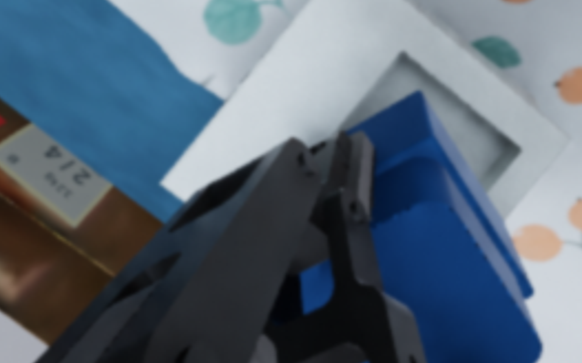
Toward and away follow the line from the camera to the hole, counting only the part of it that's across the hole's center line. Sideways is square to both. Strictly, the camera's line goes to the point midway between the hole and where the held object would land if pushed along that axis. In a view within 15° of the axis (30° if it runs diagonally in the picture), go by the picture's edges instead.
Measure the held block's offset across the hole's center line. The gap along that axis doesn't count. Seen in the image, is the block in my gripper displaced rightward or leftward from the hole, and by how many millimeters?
Leftward, 13.0 mm
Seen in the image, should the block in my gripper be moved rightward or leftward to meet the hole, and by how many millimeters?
Rightward, 13.0 mm
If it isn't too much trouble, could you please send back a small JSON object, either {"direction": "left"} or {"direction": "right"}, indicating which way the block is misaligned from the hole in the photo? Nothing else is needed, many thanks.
{"direction": "left"}
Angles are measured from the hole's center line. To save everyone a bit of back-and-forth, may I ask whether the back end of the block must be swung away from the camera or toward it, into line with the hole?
Toward
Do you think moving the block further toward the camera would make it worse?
No
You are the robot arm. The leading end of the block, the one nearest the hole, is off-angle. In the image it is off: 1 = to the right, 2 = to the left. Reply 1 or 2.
1
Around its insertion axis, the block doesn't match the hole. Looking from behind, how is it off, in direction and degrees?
Clockwise by 18°
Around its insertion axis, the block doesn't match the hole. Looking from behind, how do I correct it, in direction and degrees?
Counter-clockwise by 18°
